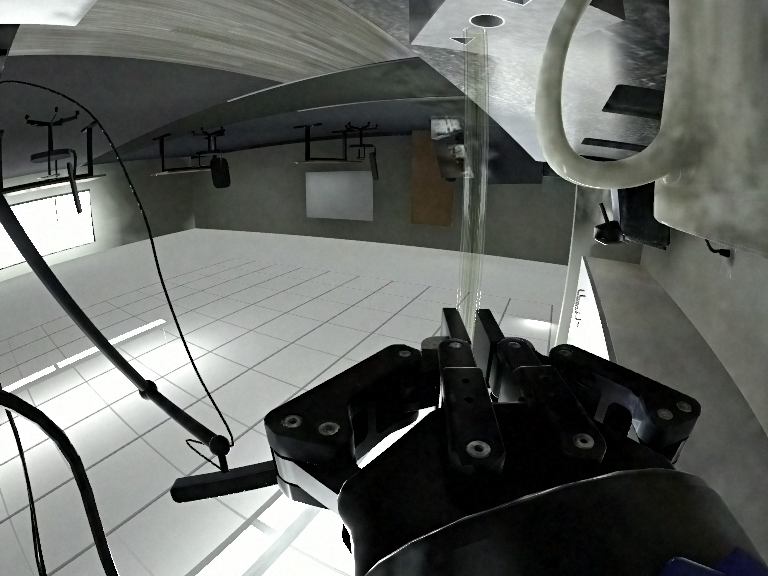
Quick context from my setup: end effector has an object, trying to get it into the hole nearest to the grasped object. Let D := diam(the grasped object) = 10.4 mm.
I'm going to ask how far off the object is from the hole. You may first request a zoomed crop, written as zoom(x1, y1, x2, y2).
zoom(400, 10, 510, 120)
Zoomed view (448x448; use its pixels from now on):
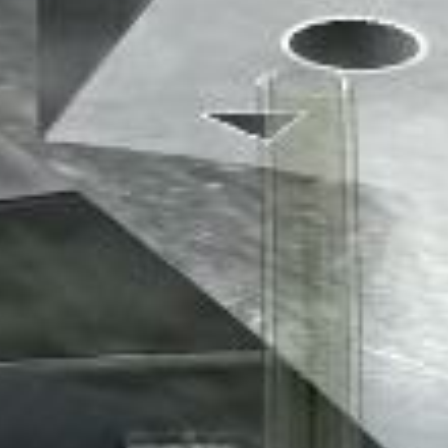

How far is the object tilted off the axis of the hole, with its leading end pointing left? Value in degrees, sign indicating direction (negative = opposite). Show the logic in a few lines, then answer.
Leading end at (305, 82)
30 mm back along its center line: (311, 337)
If it were straight, that would be at (311, 338)
The difference has a component of 0.5 px right
At about 9.57 px/mm, that's 0.5 / 9.57 = 0.1 mm
Its tail end leans asin(0.1 / 30) = 0° that way
So: 0

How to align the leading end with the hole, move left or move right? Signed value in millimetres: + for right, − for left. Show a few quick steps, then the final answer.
Leading end at (305, 82), hole at (354, 45)
Gap along the axis ≈ 3.0 mm
Pushed straight in, it lands at (304, 58)
Its miss has a component of 50.5 px left
Scale that way ≈ 9.46 px/mm
Offset = 50.5 / 9.46 = 5.3 mm
So: 5.3

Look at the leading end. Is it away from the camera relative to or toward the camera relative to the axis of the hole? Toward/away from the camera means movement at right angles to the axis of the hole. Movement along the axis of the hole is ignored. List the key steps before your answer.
Leading end at (305, 82), hole at (354, 45)
Gap along the axis ≈ 3.0 mm
Pushed straight in, it lands at (304, 58)
Its miss has a component of 14.3 px away from the camera
Scale that way ≈ 3.56 px/mm
Offset = 14.3 / 3.56 = 4.0 mm
So: Away
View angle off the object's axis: 66°
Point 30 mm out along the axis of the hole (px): (362, 304)
